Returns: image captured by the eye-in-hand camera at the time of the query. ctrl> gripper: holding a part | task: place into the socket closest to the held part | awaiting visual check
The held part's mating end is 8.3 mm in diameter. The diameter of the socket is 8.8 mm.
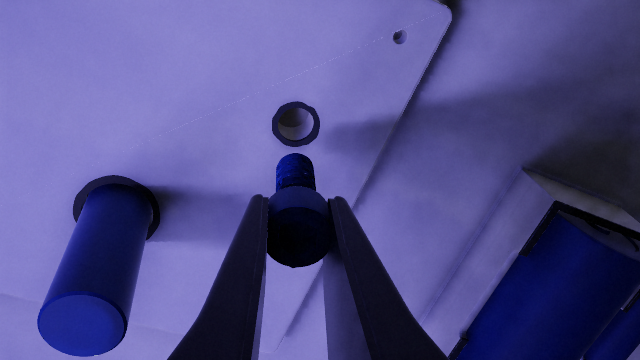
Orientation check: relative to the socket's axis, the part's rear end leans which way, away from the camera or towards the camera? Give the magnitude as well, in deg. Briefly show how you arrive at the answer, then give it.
Leading end at (295, 168)
20 mm back along its center line: (295, 215)
If it were straight, that would be at (307, 215)
The difference has a component of 3.4 px towards the camera
At about 4.55 px/mm, that's 3.4 / 4.55 = 0.7 mm
Its rear end leans asin(0.7 / 20) = 2° that way, so its leading end points away from the camera
=> 2° towards
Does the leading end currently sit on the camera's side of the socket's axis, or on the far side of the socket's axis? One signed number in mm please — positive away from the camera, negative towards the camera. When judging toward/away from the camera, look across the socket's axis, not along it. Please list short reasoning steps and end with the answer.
Leading end at (295, 168), socket at (296, 125)
Gap along the axis ≈ 17.0 mm
Pushed straight in, it lands at (287, 138)
Its miss has a component of 10.3 px away from the camera
Scale that way ≈ 3.79 px/mm
Offset = 10.3 / 3.79 = 2.7 mm
=> 2.7
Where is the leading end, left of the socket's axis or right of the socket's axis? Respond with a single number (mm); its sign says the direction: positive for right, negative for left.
-3.0
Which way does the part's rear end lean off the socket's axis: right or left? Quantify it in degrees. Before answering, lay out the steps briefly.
Leading end at (295, 168)
20 mm back along its center line: (295, 215)
If it were straight, that would be at (307, 215)
The difference has a component of 10.9 px left
At about 5.35 px/mm, that's 10.9 / 5.35 = 2.0 mm
Its rear end leans asin(2.0 / 20) = 6° that way, so its leading end points right
=> 6° left
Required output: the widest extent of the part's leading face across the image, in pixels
38
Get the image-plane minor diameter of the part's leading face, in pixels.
34
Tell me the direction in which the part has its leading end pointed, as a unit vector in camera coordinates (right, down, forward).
[-0.04, -0.45, 0.89]
